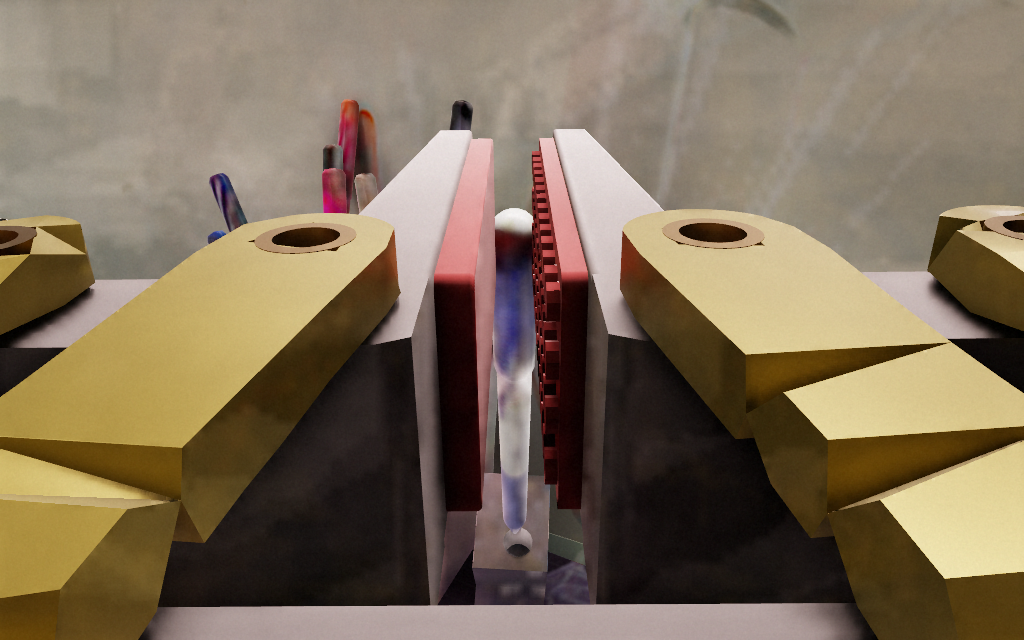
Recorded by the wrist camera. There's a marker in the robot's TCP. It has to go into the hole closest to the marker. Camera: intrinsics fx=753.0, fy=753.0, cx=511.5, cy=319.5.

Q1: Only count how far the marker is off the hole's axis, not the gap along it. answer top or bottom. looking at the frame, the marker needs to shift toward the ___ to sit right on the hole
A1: top

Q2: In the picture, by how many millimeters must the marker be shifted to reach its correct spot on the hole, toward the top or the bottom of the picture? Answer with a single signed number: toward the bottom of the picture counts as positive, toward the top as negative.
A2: -4.9 mm

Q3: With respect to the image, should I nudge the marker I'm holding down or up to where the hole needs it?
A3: up

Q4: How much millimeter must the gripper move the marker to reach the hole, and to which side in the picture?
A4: 0.8 mm to the right

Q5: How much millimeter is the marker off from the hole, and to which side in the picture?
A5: 0.8 mm to the left
